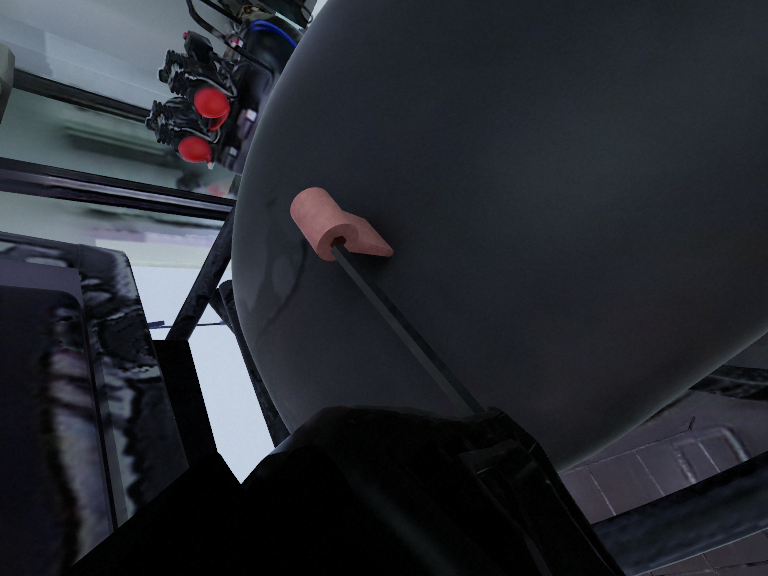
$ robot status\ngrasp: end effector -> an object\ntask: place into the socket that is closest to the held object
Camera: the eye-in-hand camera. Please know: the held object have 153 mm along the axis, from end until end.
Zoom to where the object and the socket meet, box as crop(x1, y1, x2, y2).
crop(290, 200, 390, 300)
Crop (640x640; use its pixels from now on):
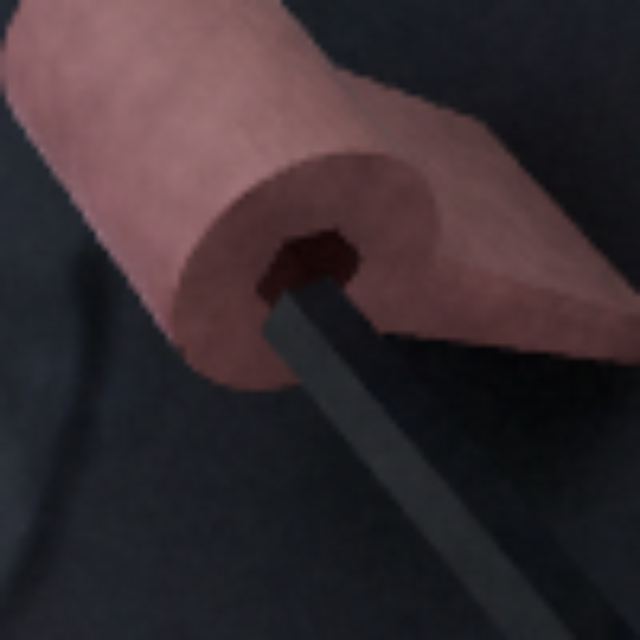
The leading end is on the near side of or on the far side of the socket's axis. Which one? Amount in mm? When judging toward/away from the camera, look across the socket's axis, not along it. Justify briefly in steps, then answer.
Leading end at (305, 317), socket at (309, 274)
Gap along the axis ≈ 4.2 mm
Pushed straight in, it lands at (269, 268)
Its miss has a component of 28.7 px to the near side
Scale that way ≈ 12.28 px/mm
Offset = 28.7 / 12.28 = 2.3 mm
Answer: 2.3 mm to the near side
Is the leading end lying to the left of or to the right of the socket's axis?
Left
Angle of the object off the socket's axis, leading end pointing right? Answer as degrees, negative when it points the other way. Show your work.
Leading end at (305, 317)
20 mm back along its center line: (506, 561)
If it were straight, that would be at (492, 569)
The difference has a component of 16.1 px right
At about 20.38 px/mm, that's 16.1 / 20.38 = 0.8 mm
Its rear end leans asin(0.8 / 20) = 2° that way, so its leading end points left
Answer: -2
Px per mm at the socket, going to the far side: 12.1
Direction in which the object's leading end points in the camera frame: [-0.56, -0.65, 0.51]
